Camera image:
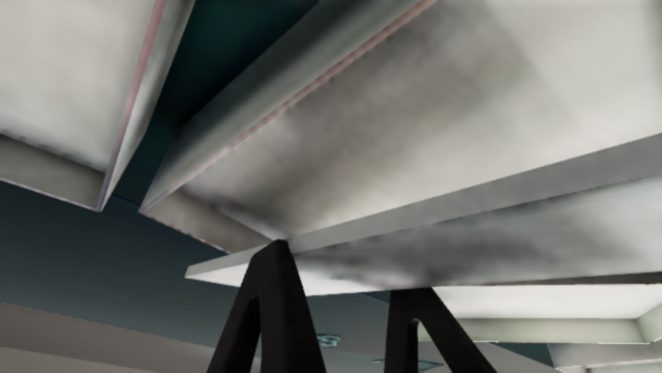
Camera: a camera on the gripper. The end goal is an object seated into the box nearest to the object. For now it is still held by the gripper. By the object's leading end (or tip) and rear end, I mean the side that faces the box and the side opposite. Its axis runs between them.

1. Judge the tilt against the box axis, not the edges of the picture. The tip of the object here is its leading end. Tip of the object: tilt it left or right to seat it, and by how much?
Left by 3°

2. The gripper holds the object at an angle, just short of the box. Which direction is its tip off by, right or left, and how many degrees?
Right, 3 degrees

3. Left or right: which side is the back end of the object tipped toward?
Left

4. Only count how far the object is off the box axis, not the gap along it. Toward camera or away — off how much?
1.7 mm toward the camera.

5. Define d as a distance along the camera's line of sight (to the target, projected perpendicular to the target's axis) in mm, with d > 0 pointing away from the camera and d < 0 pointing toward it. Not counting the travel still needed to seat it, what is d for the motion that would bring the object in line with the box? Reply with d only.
1.7

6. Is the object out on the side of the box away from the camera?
No

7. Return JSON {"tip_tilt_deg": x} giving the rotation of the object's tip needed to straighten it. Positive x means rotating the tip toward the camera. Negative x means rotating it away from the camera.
{"tip_tilt_deg": -13}

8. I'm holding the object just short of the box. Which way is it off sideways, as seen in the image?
Left.
